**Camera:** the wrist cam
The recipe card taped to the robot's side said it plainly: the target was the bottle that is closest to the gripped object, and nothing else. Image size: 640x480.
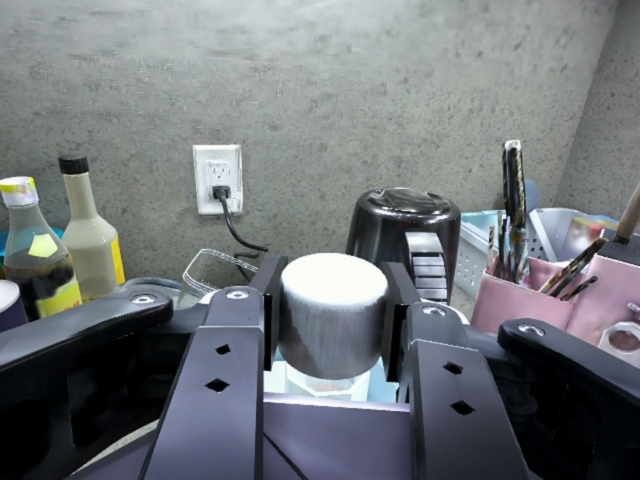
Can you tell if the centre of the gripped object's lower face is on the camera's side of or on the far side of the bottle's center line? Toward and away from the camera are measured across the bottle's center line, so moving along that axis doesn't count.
Far side
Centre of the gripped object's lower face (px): [329, 342]
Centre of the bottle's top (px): [326, 363]
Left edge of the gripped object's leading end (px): [277, 337]
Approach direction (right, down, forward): [-0.05, 0.91, 0.41]
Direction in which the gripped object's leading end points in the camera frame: [-0.06, 0.91, 0.42]
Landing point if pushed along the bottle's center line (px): [328, 357]
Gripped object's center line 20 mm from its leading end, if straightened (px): [333, 287]
